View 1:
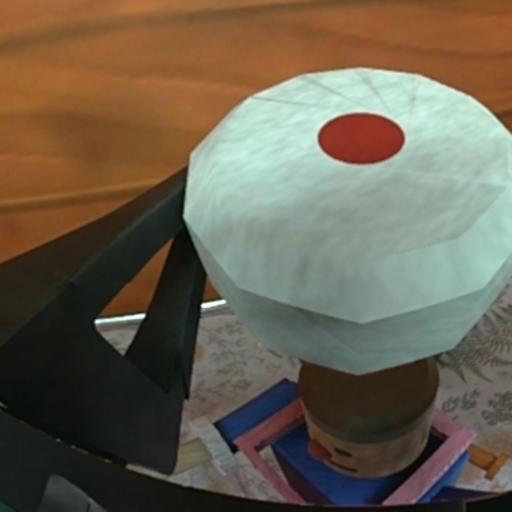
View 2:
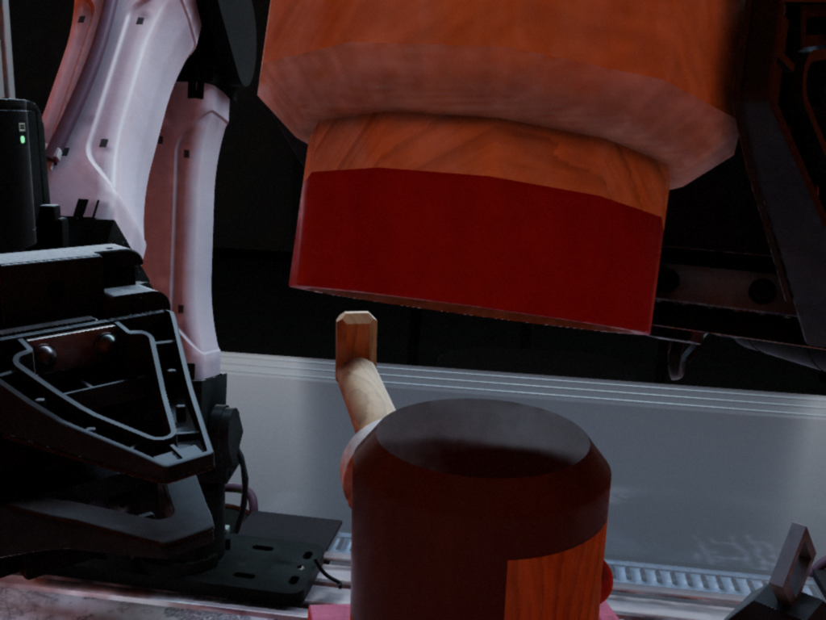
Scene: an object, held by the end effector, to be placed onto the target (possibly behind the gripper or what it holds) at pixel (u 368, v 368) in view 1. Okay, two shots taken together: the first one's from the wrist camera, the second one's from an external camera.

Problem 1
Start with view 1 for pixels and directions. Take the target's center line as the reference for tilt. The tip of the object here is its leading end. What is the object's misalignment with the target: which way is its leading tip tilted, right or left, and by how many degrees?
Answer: Left, 2 degrees
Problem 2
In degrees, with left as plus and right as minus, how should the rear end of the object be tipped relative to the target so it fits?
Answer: +2°
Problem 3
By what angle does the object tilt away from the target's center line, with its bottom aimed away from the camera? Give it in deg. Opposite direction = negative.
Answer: 15
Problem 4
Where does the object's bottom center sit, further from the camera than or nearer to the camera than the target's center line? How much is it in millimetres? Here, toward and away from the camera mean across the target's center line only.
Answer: 12 mm further
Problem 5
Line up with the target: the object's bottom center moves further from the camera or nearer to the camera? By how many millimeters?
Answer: 12 mm nearer
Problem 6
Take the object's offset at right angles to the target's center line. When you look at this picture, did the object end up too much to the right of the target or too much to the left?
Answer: left
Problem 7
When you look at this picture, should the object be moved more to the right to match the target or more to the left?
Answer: right
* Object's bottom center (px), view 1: [357, 291]
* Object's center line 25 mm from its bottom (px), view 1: [359, 243]
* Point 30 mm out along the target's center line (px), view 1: [366, 308]
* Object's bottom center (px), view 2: [467, 311]
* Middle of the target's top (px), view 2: [482, 433]
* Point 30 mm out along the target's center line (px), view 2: [490, 268]
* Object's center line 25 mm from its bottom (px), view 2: [488, 155]
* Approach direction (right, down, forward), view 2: [-0.03, 0.97, 0.23]
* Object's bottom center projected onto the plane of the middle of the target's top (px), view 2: [460, 458]
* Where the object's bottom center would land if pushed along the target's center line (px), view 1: [360, 341]
